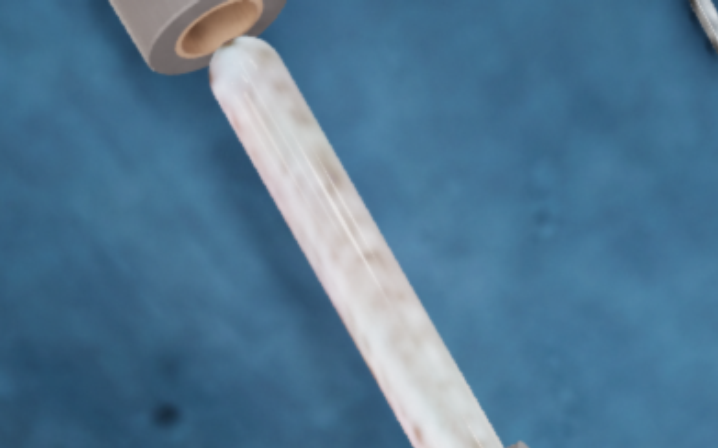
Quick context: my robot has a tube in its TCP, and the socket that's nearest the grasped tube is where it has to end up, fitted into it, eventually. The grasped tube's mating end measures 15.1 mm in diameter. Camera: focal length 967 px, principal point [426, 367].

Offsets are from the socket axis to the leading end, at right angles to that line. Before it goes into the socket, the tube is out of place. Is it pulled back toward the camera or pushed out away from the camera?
Pushed out
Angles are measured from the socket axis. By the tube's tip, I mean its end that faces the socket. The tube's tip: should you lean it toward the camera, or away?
toward
